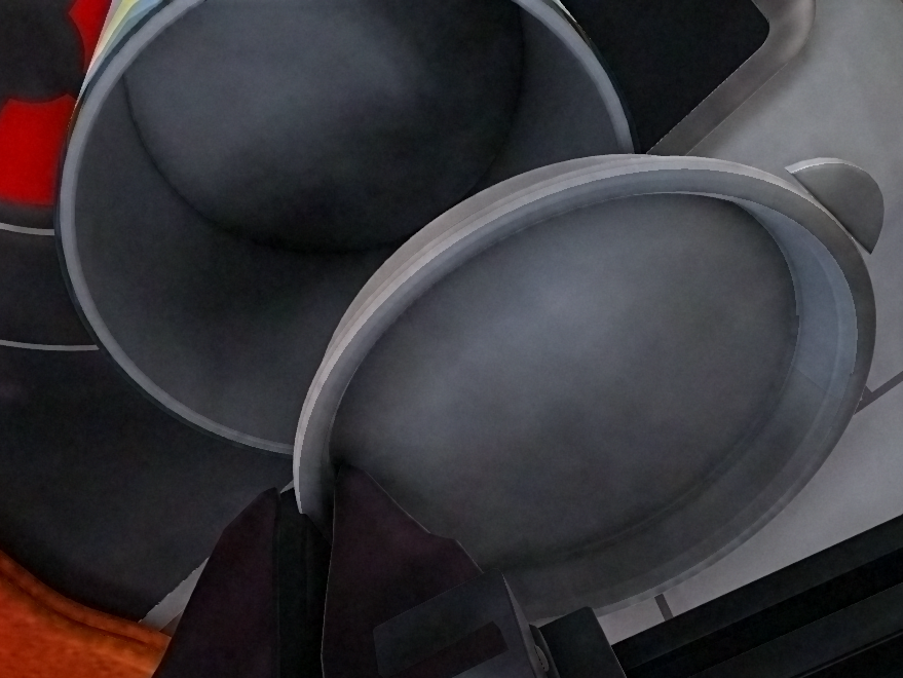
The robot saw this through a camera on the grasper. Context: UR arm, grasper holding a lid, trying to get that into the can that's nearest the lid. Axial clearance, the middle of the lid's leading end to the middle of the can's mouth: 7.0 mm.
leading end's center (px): (560, 388)
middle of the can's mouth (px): (356, 247)
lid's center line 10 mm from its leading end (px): (594, 445)
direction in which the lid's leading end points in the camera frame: [-0.22, -0.62, 0.75]
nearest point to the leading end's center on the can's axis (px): (362, 282)
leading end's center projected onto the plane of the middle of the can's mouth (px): (546, 352)

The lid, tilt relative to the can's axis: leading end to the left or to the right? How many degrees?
left, 6°

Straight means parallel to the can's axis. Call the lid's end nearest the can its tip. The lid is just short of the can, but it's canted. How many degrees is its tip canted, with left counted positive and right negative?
+6°

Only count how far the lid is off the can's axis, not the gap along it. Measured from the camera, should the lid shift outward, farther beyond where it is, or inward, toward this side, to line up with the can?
Inward

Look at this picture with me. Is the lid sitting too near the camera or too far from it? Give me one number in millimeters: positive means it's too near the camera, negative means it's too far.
-21.8 mm

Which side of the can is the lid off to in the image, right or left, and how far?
Right, 17.1 mm

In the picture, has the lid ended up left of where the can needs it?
No

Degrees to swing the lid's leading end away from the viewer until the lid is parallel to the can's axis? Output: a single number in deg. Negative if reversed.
3

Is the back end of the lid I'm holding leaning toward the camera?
No.
